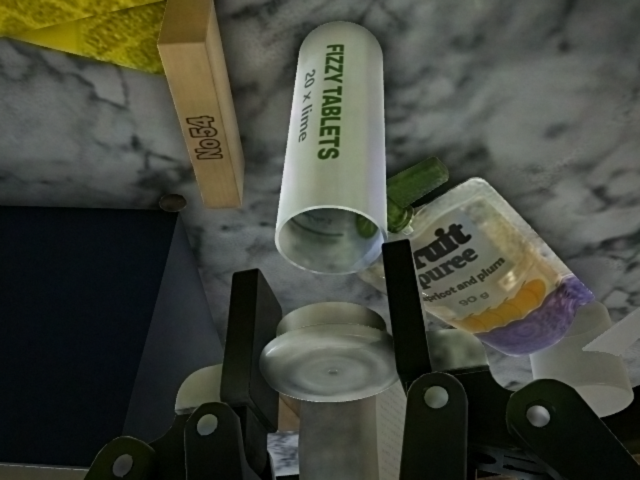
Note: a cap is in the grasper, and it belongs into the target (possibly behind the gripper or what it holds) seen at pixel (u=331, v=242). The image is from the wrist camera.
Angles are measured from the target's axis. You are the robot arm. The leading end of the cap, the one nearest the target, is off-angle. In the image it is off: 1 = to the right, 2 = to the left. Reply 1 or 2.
2

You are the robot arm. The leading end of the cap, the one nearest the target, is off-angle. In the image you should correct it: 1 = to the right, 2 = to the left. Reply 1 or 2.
1

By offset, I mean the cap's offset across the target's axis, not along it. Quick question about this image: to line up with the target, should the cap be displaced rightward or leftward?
It should be displaced leftward.

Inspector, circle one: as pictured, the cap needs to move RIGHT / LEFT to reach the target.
Left

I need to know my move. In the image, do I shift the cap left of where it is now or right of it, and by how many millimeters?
Left of it, 1.2 mm

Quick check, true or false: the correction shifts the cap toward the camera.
True
